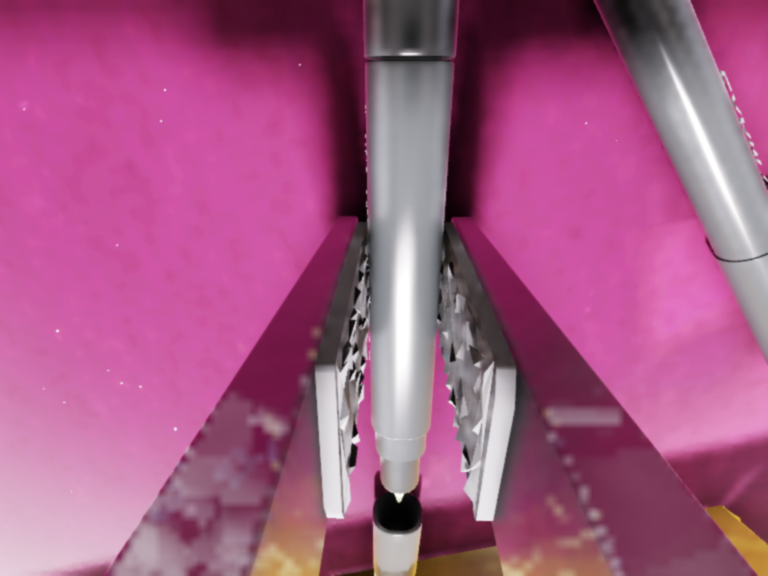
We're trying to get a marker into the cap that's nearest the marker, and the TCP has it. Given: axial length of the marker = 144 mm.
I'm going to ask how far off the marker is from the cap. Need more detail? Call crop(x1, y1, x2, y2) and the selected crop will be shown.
crop(300, 390, 480, 570)
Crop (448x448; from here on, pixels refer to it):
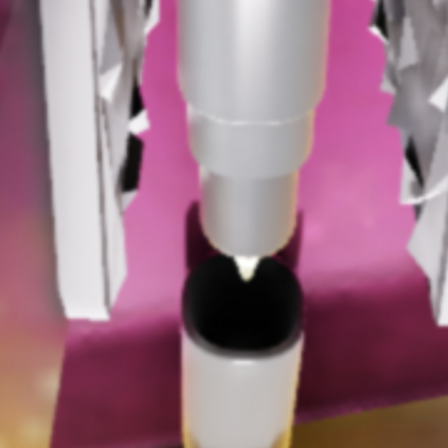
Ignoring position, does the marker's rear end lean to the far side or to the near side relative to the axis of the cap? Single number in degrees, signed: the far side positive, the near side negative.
-1
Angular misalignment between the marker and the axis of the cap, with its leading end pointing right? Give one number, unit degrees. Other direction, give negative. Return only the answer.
+1
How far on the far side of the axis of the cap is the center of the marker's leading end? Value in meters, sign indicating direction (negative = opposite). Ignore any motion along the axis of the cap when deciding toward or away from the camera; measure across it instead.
+0.002
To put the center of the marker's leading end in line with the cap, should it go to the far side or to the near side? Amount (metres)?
Near side, 0.002 m
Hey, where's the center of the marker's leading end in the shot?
(246, 275)
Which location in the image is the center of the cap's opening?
(243, 299)
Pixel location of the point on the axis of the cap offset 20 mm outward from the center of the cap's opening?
(250, 163)
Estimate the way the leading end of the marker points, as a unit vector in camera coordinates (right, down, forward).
[0.00, 0.90, 0.44]
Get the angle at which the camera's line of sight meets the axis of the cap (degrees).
38°
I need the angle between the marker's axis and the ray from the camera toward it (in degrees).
37°
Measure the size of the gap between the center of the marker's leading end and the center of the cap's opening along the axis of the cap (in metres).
0.001 m
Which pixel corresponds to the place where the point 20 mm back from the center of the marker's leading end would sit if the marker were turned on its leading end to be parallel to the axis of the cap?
(254, 139)
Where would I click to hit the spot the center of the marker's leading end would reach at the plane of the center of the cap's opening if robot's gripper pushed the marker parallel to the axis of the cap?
(246, 281)
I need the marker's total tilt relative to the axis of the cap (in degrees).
2°
